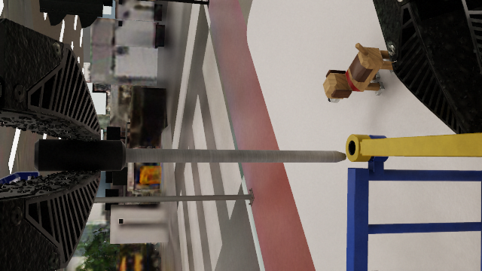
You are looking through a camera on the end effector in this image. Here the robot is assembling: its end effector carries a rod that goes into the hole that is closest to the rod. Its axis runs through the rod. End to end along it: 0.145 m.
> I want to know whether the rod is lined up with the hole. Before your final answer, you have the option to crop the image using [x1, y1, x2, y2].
[280, 120, 380, 220]
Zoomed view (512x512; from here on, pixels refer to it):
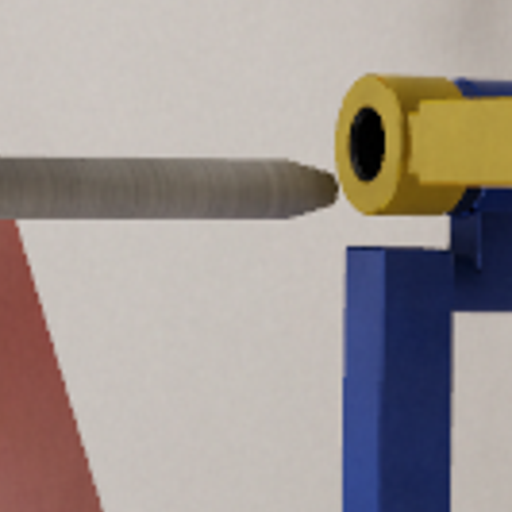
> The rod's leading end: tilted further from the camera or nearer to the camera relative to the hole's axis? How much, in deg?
Further, 6 deg
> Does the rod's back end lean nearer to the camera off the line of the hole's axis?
Yes
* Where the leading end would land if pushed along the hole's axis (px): (353, 189)
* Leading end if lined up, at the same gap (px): (341, 143)
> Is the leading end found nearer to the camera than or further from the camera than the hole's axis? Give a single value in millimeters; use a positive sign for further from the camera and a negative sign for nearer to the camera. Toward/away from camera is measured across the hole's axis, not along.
3
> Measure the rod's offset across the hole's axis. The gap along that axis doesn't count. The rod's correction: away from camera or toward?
Toward the camera.
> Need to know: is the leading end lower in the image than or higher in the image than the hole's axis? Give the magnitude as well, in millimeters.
Lower, 5 mm
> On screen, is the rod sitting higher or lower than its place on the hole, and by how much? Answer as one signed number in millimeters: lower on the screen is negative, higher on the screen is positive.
-5 mm
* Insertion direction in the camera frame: [0.96, 0.03, 0.26]
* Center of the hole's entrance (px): (366, 144)
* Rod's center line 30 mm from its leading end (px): (60, 188)
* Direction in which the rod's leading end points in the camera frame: [0.93, 0.02, 0.37]
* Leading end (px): (328, 189)
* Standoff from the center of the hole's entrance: 3 mm
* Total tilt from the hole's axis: 6 deg
